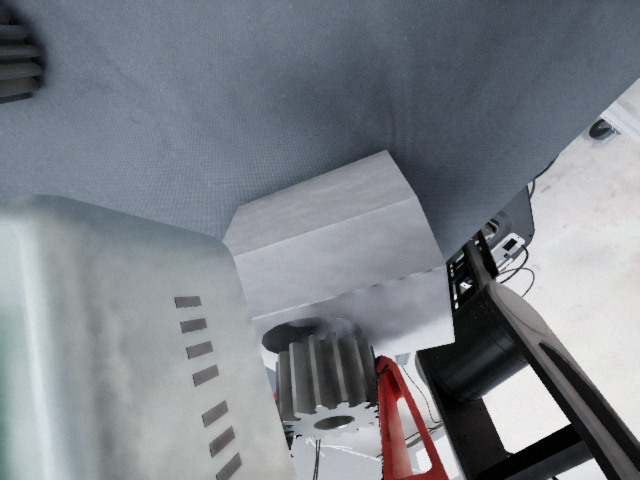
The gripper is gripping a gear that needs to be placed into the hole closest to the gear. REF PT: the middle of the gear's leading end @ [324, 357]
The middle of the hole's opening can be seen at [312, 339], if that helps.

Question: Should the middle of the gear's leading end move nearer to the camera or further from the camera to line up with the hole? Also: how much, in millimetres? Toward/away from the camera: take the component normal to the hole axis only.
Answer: 6.3 mm nearer
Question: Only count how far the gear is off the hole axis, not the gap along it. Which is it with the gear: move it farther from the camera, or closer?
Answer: Move it closer to the camera, 6.3 mm.
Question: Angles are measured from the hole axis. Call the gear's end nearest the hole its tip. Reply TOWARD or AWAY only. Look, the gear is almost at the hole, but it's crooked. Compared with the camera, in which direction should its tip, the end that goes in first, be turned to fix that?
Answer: TOWARD
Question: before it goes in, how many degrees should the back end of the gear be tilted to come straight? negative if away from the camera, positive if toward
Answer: -7°
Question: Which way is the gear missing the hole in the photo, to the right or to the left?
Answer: It's missing it to the right.
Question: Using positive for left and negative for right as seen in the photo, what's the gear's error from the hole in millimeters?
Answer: -4.5 mm
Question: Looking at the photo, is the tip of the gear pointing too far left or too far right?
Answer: It's pointing too far left.
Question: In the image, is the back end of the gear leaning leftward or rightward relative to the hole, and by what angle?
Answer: Rightward, 3°
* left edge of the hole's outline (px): [262, 344]
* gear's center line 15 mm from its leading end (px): [330, 393]
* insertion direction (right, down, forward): [-0.09, -0.77, 0.63]
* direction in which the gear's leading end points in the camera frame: [-0.13, -0.69, 0.71]
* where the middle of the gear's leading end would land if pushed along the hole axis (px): [323, 343]
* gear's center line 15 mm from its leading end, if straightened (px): [328, 395]
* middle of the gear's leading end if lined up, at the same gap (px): [313, 353]
